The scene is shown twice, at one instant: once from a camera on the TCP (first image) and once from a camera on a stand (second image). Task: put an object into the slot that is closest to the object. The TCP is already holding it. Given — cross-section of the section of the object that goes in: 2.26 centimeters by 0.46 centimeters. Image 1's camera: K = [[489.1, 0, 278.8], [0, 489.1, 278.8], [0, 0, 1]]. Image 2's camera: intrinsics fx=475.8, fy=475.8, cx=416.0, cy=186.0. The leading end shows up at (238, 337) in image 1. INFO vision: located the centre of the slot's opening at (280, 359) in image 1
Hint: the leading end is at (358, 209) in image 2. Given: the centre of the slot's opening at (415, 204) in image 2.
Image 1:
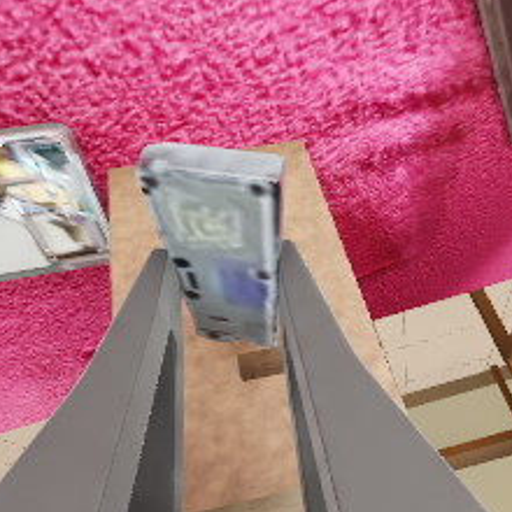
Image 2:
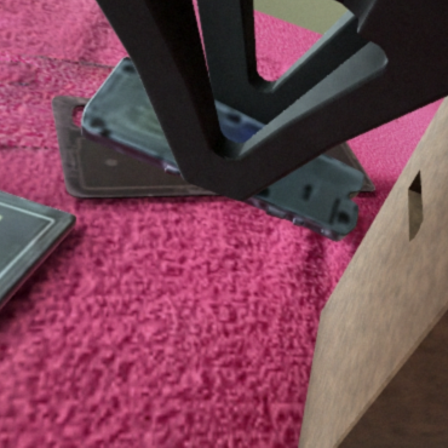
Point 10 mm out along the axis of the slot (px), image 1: (280, 343)
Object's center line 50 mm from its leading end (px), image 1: (216, 224)
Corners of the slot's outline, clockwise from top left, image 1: (232, 355), (320, 337), (329, 363), (237, 383)
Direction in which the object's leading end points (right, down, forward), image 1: [0.00, 0.49, 0.87]
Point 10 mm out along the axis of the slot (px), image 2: (384, 193)
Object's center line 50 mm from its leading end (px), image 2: (171, 125)
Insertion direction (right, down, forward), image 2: [0.89, 0.35, 0.28]
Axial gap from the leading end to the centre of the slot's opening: 17 mm
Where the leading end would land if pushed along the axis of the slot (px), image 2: (415, 229)
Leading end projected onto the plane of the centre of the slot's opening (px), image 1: (242, 365)
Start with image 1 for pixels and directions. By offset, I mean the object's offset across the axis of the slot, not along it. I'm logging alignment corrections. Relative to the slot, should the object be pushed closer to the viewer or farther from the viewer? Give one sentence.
It should be pushed farther from the viewer.
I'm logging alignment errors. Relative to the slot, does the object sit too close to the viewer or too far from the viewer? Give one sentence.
It sits too close to the viewer.
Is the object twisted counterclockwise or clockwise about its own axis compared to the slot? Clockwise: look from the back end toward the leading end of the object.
Clockwise
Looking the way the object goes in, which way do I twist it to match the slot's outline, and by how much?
Counterclockwise, 21.9°
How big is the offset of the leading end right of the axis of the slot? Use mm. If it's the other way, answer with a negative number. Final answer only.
-11
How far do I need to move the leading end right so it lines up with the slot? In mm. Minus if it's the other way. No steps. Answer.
11
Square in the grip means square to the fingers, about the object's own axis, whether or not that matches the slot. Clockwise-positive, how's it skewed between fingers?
+14.4°
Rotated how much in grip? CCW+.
-14.4°
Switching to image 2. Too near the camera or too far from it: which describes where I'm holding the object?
Too near the camera.
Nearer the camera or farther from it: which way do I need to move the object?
Farther from it.
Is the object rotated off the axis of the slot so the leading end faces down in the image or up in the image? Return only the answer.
Down
